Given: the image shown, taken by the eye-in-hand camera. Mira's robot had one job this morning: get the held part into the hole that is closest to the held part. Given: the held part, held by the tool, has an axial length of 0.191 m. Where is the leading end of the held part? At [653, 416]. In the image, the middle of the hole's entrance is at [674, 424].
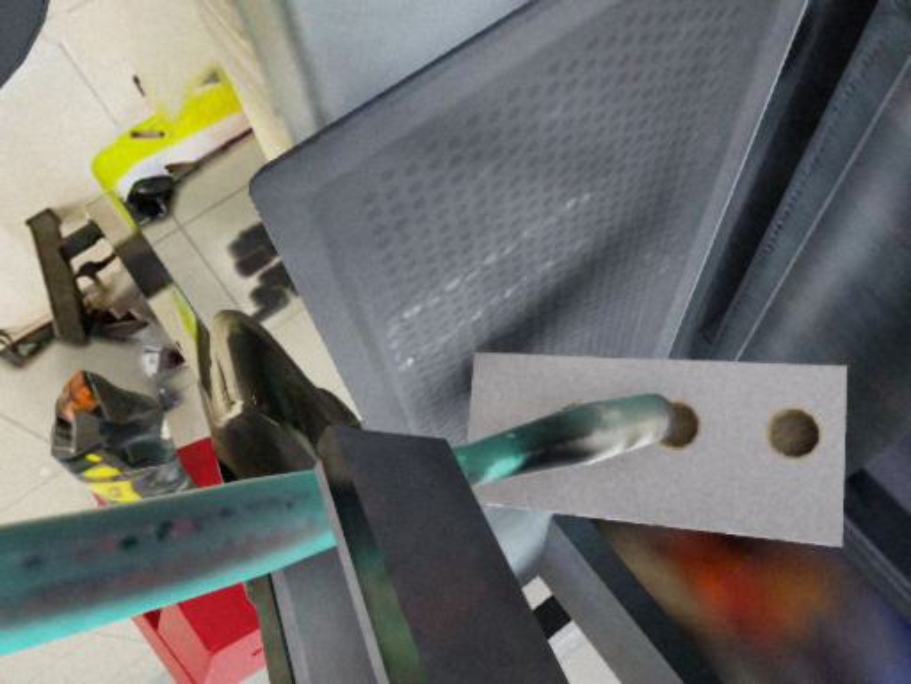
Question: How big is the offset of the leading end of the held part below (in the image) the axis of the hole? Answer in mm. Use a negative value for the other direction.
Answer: 0

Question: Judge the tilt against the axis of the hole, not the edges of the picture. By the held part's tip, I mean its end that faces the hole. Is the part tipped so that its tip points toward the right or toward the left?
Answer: Its tip points toward the right.

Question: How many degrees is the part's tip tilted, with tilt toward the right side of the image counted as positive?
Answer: 16°

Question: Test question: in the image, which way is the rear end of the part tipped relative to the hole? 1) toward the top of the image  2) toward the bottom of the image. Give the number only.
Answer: 2

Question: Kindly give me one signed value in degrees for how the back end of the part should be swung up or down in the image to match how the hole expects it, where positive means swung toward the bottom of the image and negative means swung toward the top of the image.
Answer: -9°
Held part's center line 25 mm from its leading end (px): [599, 429]
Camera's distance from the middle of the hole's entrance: 22.4 cm
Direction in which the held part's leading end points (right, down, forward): [0.63, -0.04, 0.77]
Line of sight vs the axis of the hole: 9°

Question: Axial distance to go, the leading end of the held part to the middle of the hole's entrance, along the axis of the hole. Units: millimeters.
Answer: Can't tell exactly from nearly end-on: about 29 to 53 mm. A side view would help.
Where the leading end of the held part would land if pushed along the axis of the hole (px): [675, 424]
